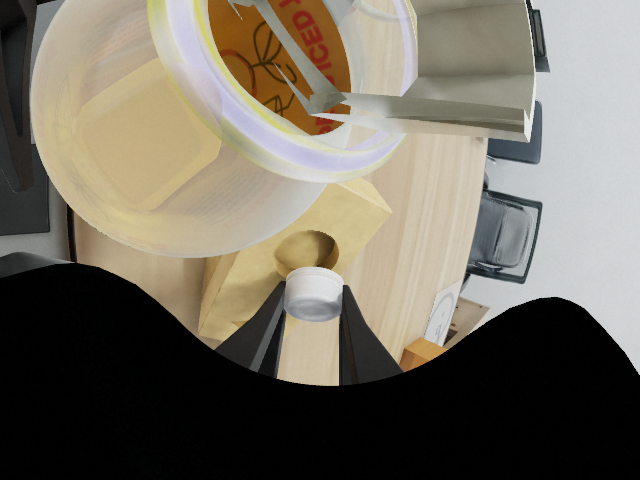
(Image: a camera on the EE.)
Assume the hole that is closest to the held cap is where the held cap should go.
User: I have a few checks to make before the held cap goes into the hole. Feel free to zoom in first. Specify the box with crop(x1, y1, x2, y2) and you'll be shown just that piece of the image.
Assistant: crop(250, 180, 390, 320)
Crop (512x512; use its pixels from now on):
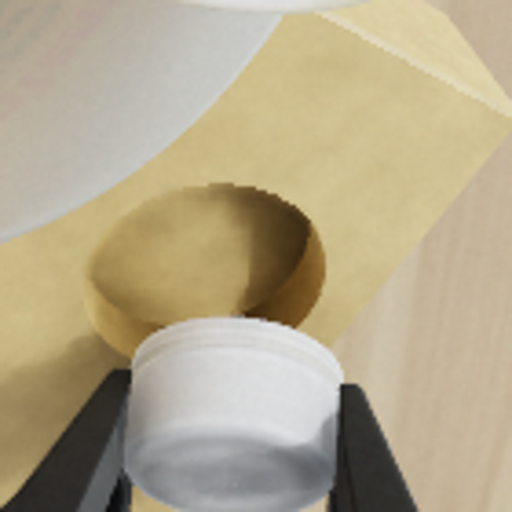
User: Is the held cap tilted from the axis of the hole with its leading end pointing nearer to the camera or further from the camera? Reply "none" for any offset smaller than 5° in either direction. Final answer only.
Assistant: nearer
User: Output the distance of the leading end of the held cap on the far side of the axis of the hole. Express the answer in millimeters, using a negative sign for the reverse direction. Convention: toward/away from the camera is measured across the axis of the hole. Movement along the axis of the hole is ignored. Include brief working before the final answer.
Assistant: Leading end at (236, 379), hole at (206, 284)
Gap along the axis ≈ 7.1 mm
Pushed straight in, it lands at (228, 343)
Its miss has a component of 62.8 px further from the camera
Scale that way ≈ 5.06 px/mm
Offset = 62.8 / 5.06 = 12.4 mm
Final answer: 12.4
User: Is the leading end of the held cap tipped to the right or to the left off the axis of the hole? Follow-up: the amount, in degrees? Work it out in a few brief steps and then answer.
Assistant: Leading end at (236, 379)
10 mm back along its center line: (231, 440)
If it were straight, that would be at (249, 432)
The difference has a component of 19.7 px to the left
At about 7.43 px/mm, that's 19.7 / 7.43 = 2.7 mm
Its tail end leans asin(2.7 / 10) = 16° that way, so its leading end points to the right
Final answer: right, 16°
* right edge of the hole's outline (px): (325, 256)
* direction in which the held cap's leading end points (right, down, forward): [0.06, -0.75, 0.66]
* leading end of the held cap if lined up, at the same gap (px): (214, 319)
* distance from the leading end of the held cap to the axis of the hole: 12.5 mm
